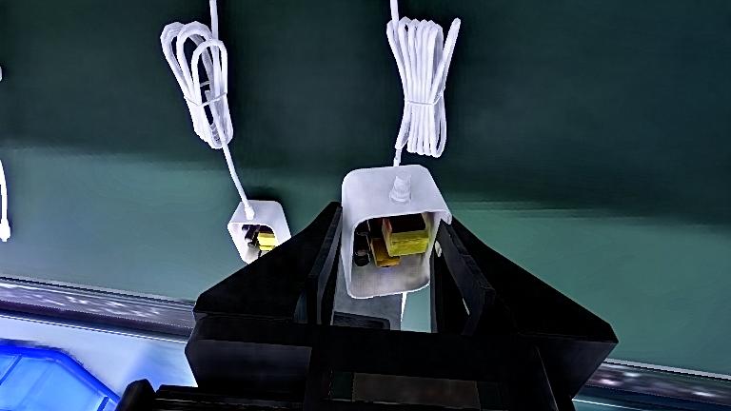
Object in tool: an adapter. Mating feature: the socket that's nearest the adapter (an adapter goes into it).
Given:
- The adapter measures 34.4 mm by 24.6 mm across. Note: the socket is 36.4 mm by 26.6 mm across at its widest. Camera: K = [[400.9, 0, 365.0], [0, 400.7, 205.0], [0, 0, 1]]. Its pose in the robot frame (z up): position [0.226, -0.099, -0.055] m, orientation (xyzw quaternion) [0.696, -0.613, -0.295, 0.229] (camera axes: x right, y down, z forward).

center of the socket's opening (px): (350, 339)
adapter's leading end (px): (382, 270)
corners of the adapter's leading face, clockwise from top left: (344, 252), (407, 244), (423, 290), (354, 300)
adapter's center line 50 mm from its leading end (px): (396, 183)
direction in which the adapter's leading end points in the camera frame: [-0.07, 0.70, 0.71]
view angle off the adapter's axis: 36°
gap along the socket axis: 63 mm
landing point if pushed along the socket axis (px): (370, 343)

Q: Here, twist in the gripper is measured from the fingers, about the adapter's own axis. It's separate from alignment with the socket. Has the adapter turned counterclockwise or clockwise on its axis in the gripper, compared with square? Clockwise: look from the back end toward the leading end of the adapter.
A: counterclockwise

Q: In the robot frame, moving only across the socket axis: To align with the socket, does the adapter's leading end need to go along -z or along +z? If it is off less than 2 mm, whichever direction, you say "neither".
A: neither

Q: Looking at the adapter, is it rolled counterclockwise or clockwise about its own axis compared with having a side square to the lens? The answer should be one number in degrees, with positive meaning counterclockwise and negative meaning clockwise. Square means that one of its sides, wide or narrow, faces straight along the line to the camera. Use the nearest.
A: 21

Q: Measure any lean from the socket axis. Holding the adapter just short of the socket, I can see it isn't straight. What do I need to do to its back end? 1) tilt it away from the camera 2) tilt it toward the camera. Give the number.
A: 1

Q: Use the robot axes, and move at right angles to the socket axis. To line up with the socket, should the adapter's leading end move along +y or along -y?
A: +y

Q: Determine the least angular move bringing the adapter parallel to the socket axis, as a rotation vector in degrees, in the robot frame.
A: [0, 2, 0]

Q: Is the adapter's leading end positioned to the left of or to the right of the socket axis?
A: right

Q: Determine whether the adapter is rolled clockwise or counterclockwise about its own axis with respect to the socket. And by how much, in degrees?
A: counterclockwise, 18°

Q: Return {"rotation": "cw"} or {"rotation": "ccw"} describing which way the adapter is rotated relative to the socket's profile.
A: {"rotation": "ccw"}
